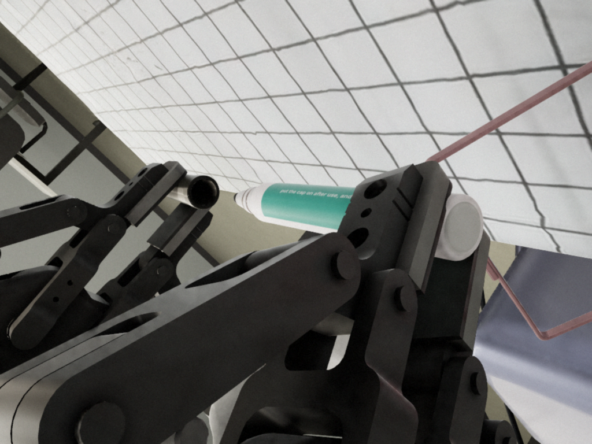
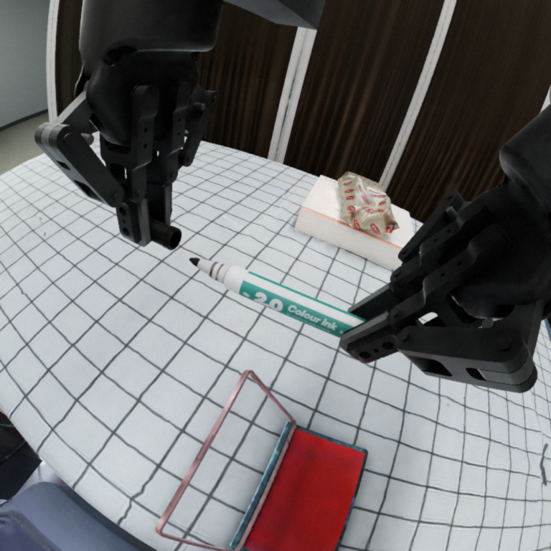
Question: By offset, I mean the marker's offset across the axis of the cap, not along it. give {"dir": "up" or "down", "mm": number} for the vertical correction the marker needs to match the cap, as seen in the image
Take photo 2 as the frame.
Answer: {"dir": "up", "mm": 7.8}
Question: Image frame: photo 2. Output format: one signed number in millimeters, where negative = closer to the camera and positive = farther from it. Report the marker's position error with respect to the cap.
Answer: -1.1
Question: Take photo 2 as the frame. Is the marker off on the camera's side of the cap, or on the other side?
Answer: the camera's side
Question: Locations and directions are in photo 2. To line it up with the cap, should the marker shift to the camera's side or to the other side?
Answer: the other side
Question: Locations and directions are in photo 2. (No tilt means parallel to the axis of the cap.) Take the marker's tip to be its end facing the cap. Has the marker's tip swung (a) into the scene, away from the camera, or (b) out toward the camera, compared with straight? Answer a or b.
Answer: b
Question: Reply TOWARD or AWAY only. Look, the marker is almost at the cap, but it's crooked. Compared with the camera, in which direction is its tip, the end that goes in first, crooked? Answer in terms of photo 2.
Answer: TOWARD
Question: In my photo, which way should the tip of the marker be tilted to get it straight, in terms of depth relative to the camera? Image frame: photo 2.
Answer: Away from the camera
